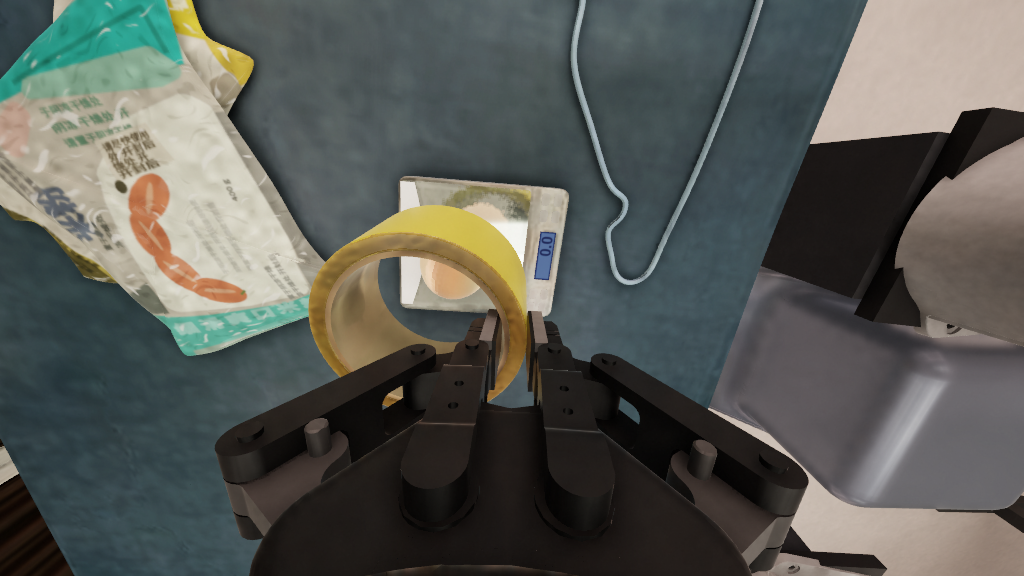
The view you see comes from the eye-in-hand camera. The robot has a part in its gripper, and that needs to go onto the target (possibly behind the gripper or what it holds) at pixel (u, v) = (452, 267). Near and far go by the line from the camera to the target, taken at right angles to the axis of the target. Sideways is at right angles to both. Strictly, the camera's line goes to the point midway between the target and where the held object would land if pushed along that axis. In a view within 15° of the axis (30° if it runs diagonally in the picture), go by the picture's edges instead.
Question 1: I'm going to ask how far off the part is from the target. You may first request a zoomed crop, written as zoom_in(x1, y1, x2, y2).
zoom_in(310, 120, 560, 370)
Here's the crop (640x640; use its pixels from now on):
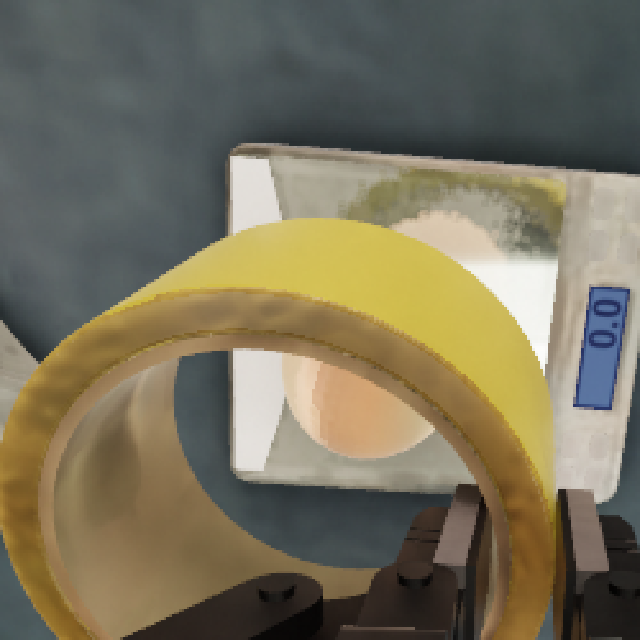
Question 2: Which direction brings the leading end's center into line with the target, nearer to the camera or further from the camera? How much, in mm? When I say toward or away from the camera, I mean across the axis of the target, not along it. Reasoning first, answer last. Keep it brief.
Leading end at [342, 431], target at [365, 376]
Gap along the axis ≈ 8.2 mm
Pushed straight on, it lands at [348, 420]
Its miss has a component of 46.4 px further from the camera
Scale that way ≈ 3.79 px/mm
Offset = 46.4 / 3.79 = 12.2 mm
Answer: 12.2 mm nearer
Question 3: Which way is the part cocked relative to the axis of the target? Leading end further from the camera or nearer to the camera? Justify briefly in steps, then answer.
If it were straight, the part would be seen about 22° from end-on
It's seen about 30° from end-on
Its rear end leans 30 - 22 = 8° further from the camera, so its leading end points nearer to the camera
Answer: nearer
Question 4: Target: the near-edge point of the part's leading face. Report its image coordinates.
[438, 248]
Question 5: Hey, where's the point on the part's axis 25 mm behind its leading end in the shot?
[315, 483]
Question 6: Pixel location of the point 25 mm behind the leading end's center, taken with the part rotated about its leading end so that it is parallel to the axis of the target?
[321, 471]
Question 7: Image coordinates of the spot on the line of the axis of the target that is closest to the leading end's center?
[360, 386]
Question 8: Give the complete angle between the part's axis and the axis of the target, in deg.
7
